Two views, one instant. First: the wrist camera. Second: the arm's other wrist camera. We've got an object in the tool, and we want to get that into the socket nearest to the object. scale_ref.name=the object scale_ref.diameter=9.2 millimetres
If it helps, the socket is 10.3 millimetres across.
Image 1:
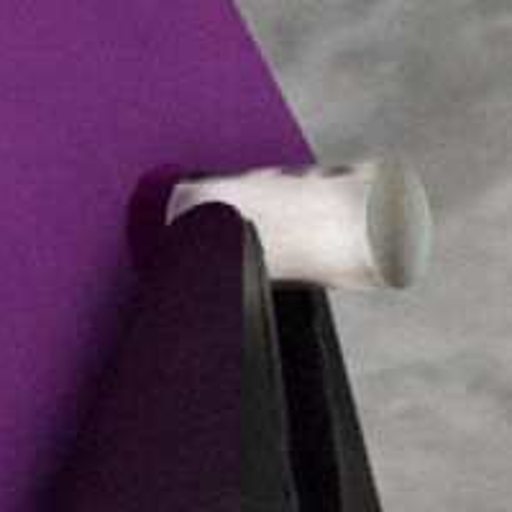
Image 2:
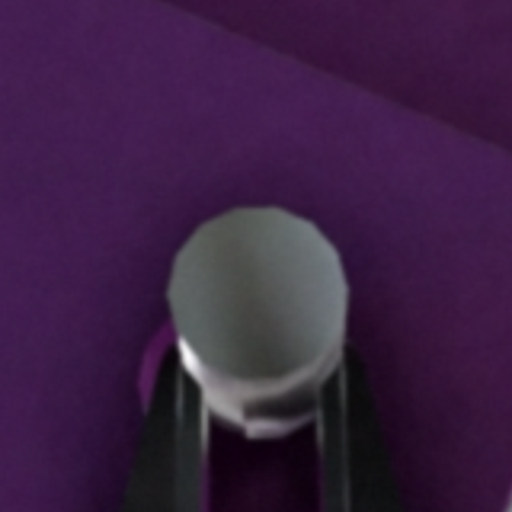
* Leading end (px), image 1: (202, 228)
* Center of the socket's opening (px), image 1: (168, 228)
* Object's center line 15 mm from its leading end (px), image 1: (366, 225)
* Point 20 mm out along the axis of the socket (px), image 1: (393, 228)
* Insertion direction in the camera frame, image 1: [-0.75, 0.10, 0.65]
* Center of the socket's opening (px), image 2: (225, 381)
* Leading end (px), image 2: (263, 361)
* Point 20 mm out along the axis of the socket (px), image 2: (219, 309)
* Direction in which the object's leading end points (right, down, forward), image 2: [0.04, 0.28, 0.96]
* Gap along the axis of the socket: 1.6 mm
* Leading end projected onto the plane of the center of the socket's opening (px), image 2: (263, 366)
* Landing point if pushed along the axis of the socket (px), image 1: (187, 228)

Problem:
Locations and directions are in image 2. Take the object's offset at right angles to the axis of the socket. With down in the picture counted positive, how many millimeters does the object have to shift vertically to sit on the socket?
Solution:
0.9 mm

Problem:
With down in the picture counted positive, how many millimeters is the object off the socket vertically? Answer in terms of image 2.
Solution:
-0.9 mm
